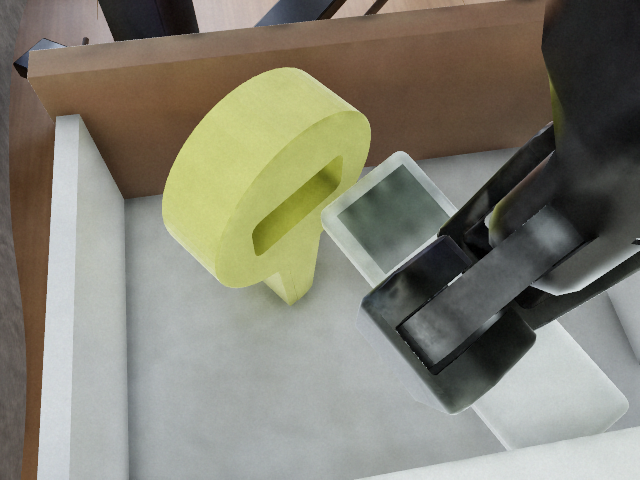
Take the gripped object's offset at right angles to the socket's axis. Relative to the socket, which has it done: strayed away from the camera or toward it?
away
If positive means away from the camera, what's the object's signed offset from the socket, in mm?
+13.8 mm
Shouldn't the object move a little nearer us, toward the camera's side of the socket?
Yes
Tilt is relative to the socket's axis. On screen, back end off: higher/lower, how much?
Lower, 10°
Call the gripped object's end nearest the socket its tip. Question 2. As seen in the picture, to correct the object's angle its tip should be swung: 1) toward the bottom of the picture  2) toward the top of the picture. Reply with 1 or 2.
1
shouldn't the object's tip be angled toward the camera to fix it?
no
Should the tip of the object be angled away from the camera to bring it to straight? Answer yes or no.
yes
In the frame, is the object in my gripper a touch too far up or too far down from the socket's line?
up
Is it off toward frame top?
Yes
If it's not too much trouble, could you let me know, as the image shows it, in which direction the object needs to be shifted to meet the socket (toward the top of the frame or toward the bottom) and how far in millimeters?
Toward the bottom of the frame, 20.2 mm
